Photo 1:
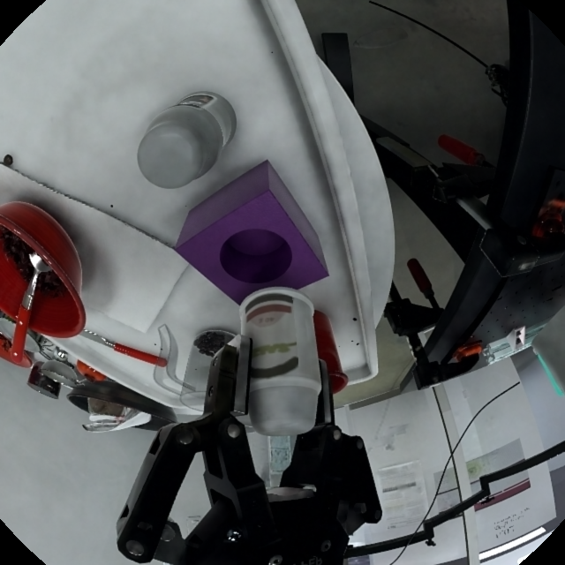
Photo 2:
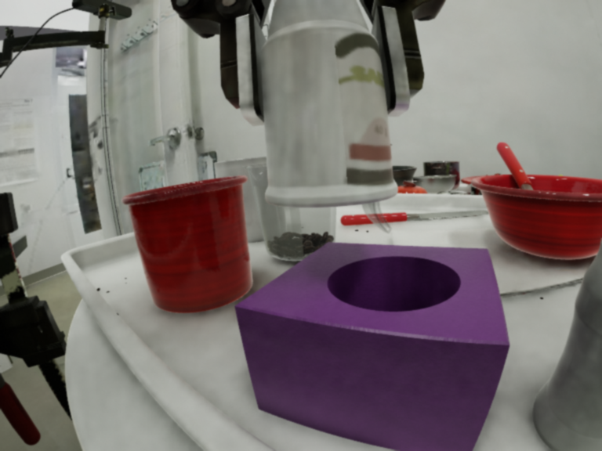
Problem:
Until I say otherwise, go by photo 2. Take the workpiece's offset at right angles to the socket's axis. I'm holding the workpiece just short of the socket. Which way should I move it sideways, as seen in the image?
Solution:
Right.
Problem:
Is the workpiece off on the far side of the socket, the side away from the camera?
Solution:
Yes
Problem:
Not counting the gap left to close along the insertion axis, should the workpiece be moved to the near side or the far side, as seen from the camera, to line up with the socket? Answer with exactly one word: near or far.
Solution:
near
